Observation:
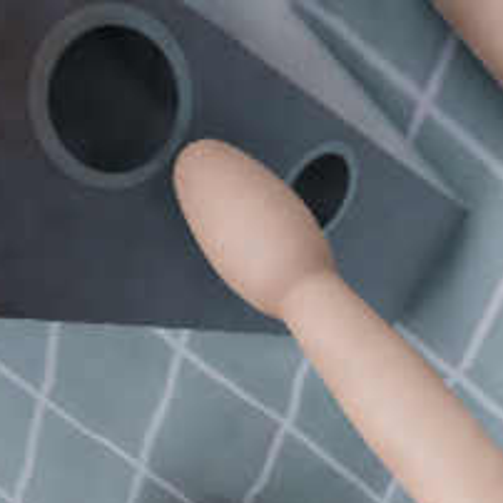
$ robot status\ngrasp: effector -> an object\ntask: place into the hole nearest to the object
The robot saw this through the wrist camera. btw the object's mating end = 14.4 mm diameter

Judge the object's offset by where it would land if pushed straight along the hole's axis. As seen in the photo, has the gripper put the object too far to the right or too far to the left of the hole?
It has put it too far to the right.

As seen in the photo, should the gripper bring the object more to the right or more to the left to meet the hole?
It should bring it more to the left.

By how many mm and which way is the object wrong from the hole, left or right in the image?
2.1 mm right

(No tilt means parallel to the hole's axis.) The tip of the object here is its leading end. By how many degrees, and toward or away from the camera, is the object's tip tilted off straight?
8 degrees, toward the camera.

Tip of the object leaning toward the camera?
Yes

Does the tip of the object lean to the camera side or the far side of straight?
It leans to the camera side, by 8°.

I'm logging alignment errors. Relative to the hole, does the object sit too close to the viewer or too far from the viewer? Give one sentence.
It sits too far from the viewer.

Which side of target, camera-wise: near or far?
Far.

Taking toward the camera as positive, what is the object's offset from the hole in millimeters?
-3.8 mm
